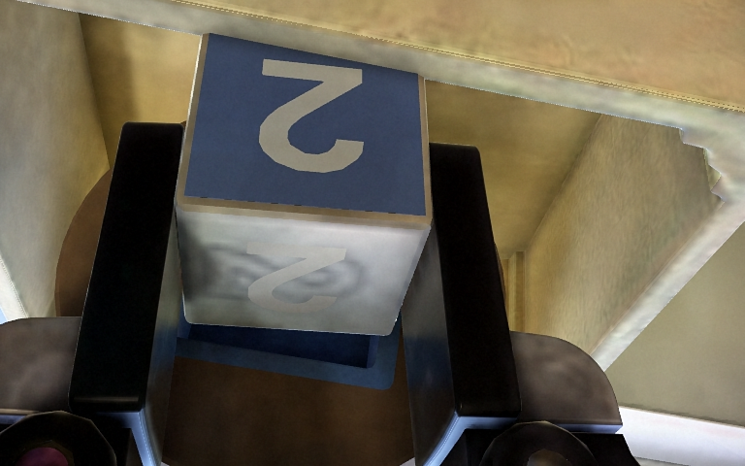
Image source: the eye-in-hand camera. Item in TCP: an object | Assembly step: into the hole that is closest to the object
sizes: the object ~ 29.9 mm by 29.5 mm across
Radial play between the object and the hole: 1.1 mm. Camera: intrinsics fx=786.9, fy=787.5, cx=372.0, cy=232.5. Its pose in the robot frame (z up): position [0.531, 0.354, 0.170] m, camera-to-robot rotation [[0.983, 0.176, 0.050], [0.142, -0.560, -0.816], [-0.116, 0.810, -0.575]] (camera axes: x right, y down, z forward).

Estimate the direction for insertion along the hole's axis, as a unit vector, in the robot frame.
[0.00, -1.00, 0.00]
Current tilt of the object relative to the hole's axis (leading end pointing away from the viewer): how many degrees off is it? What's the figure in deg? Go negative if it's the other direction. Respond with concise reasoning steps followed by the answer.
If it were straight, the object would be seen about 33° from end-on
It's seen about 33° from end-on
Its tail end leans 33 - 33 = 0°
Final answer: 0
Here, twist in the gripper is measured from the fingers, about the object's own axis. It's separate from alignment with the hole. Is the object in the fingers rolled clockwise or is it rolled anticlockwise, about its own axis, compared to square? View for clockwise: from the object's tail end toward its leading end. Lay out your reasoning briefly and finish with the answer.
Across its leading end, its midline runs from x=196, y=239 to x=389, y=253
Square in the fingers, that would run from x=195, y=241 to x=389, y=251
So it's rolled about 2° clockwise
Final answer: Clockwise
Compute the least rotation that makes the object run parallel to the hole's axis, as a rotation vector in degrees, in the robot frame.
[0, 0, 1]
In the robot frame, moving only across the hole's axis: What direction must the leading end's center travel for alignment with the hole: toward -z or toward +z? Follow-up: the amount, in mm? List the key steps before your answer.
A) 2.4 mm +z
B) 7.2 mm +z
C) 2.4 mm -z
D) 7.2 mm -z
Move to the right ≈ -0.3 mm, along [1.00, 0.00, -0.08]
Move away from the viewer ≈ 2.4 mm, along [-0.08, 0.00, -1.00]
z: -0.3 × -0.08 + 2.4 × -1.0 = -2.4 mm
Final answer: C
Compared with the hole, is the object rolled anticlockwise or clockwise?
Anticlockwise
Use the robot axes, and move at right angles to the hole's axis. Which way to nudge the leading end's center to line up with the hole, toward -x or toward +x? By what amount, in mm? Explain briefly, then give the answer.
Move to the right ≈ -0.3 mm, along [1.00, 0.00, -0.08]
Move away from the viewer ≈ 2.4 mm, along [-0.08, 0.00, -1.00]
x: -0.3 × 1.0 + 2.4 × -0.08 = -0.5 mm
Final answer: 0.5 mm -x
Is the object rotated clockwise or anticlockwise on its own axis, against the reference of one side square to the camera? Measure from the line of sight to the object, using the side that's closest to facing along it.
Anticlockwise
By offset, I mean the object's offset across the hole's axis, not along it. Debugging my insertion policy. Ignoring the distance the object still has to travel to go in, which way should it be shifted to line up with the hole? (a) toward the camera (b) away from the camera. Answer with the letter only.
b
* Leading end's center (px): x=294, y=246
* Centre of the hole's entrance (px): x=290, y=266
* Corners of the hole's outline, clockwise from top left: x=215, y=175, x=395, y=207, x=375, y=370, x=167, y=335
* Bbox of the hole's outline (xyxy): [167, 175, 395, 370]
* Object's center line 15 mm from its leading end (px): x=302, y=188
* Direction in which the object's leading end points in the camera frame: [-0.15, 0.55, 0.82]
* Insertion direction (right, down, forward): [-0.14, 0.56, 0.82]
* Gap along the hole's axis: 9.7 mm
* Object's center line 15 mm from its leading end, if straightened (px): x=301, y=187
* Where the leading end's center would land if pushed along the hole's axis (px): x=290, y=279
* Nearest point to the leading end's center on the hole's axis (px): x=293, y=233
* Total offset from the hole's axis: 2.4 mm
